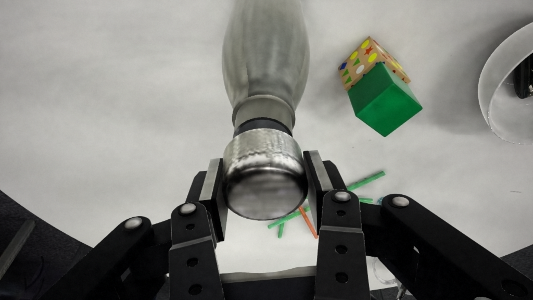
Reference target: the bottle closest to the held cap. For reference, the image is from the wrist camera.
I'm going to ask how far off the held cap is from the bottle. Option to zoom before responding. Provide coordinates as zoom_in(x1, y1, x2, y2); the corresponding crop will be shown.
zoom_in(180, 90, 310, 220)
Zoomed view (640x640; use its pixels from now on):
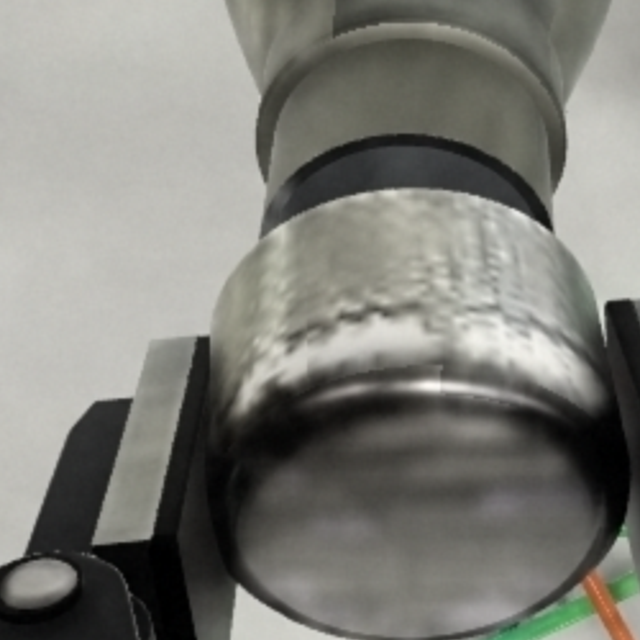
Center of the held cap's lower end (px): (404,330)
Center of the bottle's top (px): (407,255)
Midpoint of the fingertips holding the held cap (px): (411,401)
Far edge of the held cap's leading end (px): (400,458)
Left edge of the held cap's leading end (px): (211,334)
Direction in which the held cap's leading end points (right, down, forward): [-0.06, -0.67, 0.74]
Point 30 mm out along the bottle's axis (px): (401,465)
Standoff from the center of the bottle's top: 11.7 mm
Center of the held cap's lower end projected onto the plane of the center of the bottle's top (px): (406,255)
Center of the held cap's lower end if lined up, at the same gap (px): (405,330)

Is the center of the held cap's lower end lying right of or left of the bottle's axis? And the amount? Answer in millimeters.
Left, 0.1 mm

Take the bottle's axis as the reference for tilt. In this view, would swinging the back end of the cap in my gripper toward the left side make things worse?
No

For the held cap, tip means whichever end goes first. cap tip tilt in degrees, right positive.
-4
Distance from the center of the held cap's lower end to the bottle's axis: 0.1 mm
